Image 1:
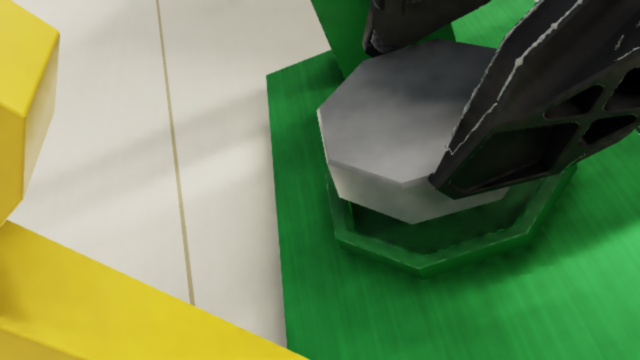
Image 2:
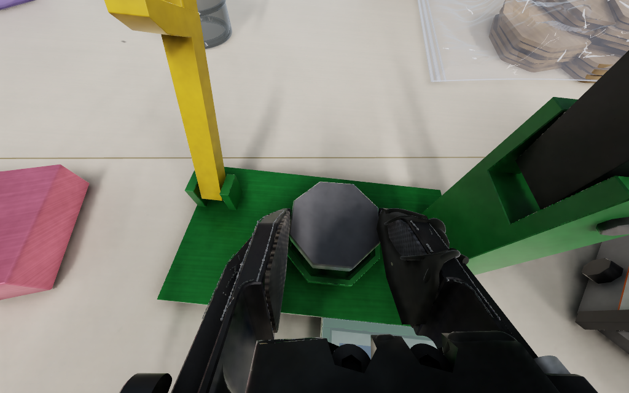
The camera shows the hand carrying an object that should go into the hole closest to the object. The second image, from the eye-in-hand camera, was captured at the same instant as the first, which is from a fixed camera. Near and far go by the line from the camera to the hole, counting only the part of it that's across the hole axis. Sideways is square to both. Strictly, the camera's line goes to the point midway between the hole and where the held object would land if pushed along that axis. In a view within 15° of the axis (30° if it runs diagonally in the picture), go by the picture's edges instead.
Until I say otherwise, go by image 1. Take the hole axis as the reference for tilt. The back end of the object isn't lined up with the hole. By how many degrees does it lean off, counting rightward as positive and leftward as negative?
+5.1°
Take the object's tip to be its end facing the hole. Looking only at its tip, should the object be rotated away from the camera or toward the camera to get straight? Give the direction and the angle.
Toward the camera, 2.2°
